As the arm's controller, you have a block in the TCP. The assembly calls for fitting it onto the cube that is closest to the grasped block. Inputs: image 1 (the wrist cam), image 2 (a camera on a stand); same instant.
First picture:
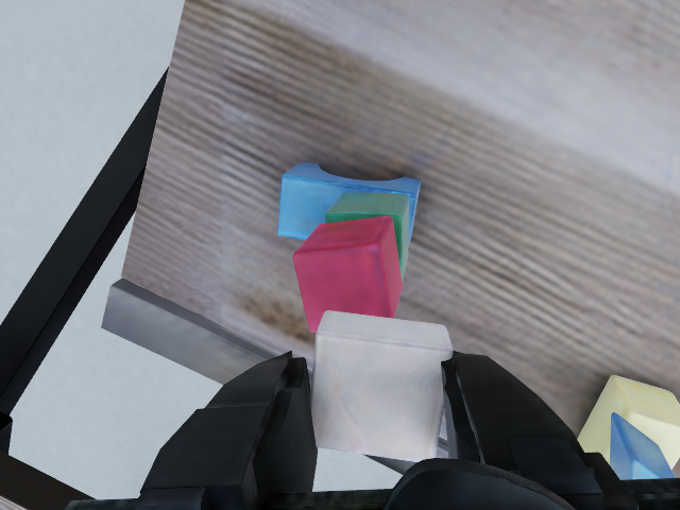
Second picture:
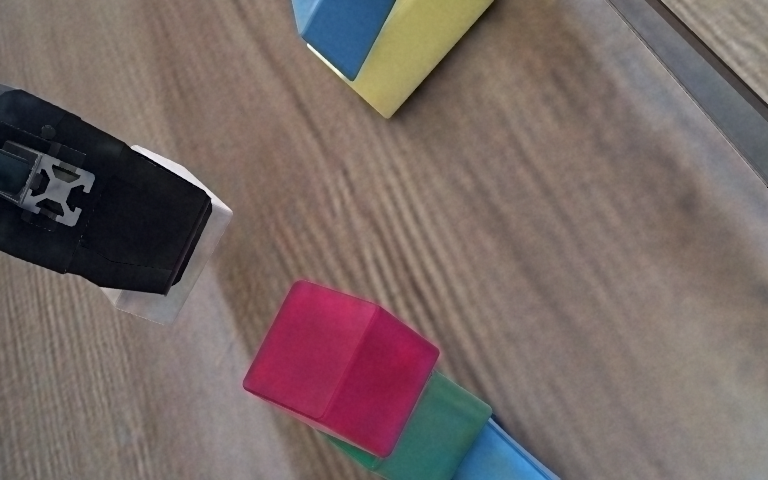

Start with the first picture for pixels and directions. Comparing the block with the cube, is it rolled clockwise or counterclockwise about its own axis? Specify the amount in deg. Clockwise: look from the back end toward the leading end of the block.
Clockwise, 15 deg
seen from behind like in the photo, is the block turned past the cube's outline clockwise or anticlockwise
clockwise
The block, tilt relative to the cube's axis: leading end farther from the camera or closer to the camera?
Farther
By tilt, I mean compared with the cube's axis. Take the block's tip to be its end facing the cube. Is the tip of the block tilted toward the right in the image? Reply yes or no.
no
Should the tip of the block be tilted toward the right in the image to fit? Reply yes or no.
yes
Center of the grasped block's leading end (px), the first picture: x=378, y=369
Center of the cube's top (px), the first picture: x=342, y=291
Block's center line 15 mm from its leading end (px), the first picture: x=376, y=399
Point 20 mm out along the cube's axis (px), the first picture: x=326, y=321
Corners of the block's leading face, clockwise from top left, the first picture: x=324, y=308, x=446, y=323, x=430, y=428, x=314, y=412
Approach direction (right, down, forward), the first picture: [0.23, -0.37, 0.90]
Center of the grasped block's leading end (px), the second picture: x=179, y=244
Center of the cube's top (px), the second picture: x=305, y=346
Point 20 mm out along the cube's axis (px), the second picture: x=251, y=313
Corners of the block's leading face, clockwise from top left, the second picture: x=185, y=166, x=236, y=213, x=172, y=329, x=126, y=273
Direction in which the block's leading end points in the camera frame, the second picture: [0.72, 0.33, 0.61]
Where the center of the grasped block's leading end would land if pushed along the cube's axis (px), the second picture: x=274, y=303
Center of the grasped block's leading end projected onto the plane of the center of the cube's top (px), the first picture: x=394, y=307
